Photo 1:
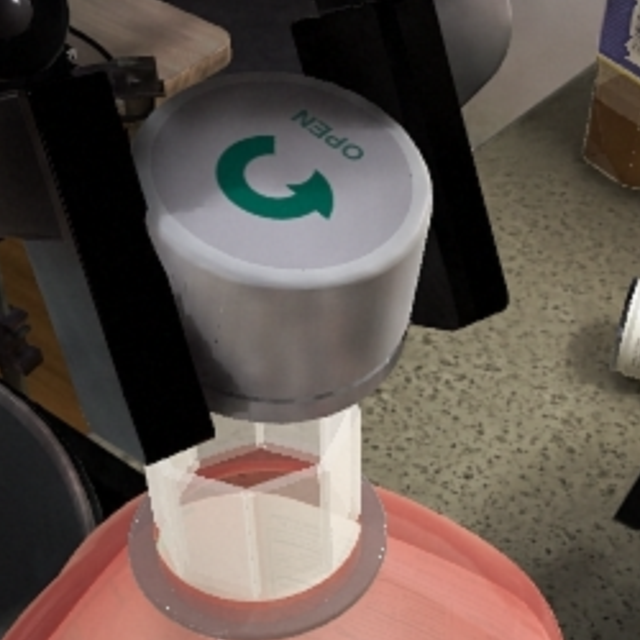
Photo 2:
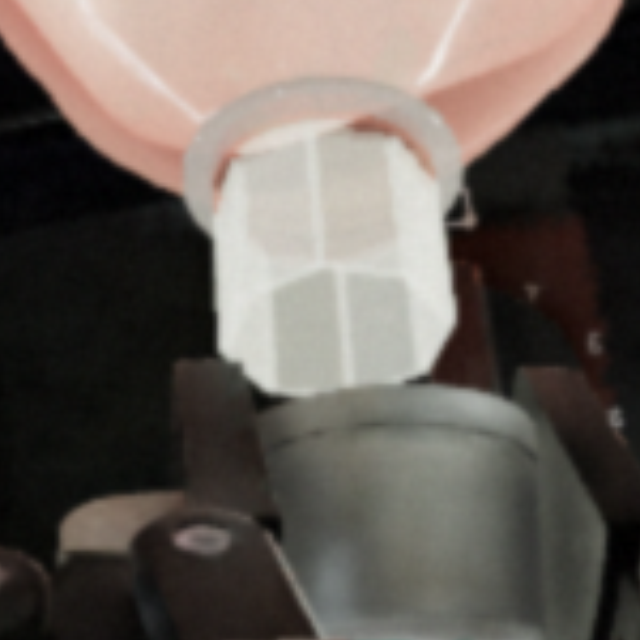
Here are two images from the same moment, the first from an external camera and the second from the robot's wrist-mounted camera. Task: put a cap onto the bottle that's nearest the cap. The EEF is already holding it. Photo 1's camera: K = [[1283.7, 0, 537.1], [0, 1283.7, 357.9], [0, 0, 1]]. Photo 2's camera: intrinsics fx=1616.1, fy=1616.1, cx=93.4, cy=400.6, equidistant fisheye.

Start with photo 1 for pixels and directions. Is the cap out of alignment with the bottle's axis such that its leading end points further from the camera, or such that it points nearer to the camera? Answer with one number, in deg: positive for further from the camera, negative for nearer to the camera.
10
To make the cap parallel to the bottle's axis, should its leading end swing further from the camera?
No
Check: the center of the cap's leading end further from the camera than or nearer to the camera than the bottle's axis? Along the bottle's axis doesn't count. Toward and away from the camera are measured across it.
Further
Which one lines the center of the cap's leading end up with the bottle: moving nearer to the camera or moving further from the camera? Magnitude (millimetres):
2.9 mm nearer
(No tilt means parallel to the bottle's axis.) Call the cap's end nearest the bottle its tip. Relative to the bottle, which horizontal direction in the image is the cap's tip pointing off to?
Left
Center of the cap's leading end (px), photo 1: (269, 310)
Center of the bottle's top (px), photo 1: (248, 413)
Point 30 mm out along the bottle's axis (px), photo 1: (233, 215)
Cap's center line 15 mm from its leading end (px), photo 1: (279, 223)
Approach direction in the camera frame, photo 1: [-0.11, 0.71, 0.69]
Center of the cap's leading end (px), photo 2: (385, 437)
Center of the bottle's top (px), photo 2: (335, 335)
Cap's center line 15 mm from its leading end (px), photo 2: (393, 576)
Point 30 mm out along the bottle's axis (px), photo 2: (355, 582)
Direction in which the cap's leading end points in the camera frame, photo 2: [0.01, -0.93, 0.38]
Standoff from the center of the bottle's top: 13.8 mm
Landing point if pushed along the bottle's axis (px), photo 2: (374, 330)
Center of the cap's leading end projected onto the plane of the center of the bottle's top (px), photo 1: (274, 393)
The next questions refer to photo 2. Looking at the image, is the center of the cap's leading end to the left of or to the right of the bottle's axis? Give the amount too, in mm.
4.3 mm right
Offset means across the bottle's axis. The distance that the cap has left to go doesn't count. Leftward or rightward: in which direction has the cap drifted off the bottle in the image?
Rightward
